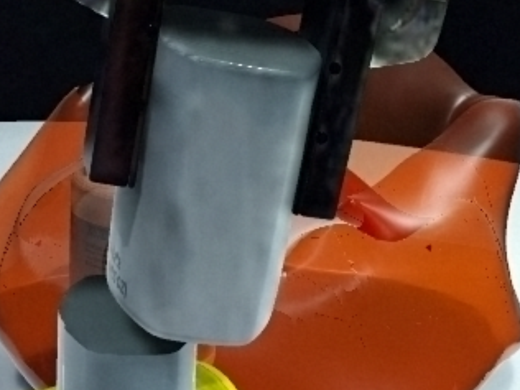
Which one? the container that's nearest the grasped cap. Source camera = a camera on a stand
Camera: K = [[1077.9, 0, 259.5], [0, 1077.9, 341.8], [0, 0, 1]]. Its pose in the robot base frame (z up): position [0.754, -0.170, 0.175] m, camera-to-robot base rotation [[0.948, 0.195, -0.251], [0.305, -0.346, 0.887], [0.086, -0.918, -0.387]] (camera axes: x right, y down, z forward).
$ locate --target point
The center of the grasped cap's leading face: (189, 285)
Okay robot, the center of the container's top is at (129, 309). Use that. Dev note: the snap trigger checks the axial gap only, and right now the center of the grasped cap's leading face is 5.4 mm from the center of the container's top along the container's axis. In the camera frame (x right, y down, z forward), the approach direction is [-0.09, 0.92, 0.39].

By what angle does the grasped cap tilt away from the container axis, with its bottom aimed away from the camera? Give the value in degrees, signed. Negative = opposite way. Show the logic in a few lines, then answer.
If it were straight, the grasped cap would be seen about 70° from end-on
It's seen about 66° from end-on
Its back end leans 70 - 66 = 4° toward the camera, so its bottom points away from the camera
Answer: 4
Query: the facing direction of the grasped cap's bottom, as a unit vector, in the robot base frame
[-0.11, 0.03, -0.99]
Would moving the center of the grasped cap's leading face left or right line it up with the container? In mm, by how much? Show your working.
Bottom at (189, 285), container at (129, 309)
Gap along the axis ≈ 5.4 mm
Pushed straight on, it lands at (188, 312)
Its miss has a component of 58.8 px right
Scale that way ≈ 5.45 px/mm
Offset = 58.8 / 5.45 = 10.8 mm
Answer: Left, 10.8 mm
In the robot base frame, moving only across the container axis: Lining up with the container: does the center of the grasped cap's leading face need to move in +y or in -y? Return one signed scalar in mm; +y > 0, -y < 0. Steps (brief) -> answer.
Move right ≈ -10.8 mm, along [0.93, 0.37, 0.00]
Move away from the camera ≈ -0.3 mm, along [-0.37, 0.93, 0.00]
y: -10.8 × 0.37 + -0.3 × 0.93 = -4.3 mm
Answer: -4.3
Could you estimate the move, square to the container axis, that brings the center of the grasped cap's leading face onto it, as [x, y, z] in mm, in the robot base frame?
[-9.9, -4.2, 0.0]
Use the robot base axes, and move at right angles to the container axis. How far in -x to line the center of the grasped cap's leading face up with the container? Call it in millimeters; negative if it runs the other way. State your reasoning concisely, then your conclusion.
Move right ≈ -10.8 mm, along [0.93, 0.37, 0.00]
Move away from the camera ≈ -0.3 mm, along [-0.37, 0.93, 0.00]
x: -10.8 × 0.93 + -0.3 × -0.37 = -9.9 mm
Answer: 9.9
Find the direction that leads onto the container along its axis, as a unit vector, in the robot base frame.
[0.00, 0.00, -1.00]
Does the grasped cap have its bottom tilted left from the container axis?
Yes
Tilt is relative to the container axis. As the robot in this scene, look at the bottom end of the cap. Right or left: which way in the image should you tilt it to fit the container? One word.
right
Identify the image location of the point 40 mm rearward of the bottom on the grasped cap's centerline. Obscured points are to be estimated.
(226, 68)
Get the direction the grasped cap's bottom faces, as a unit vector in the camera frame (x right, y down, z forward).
[-0.18, 0.88, 0.44]
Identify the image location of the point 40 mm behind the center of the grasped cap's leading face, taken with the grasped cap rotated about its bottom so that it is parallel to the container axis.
(204, 62)
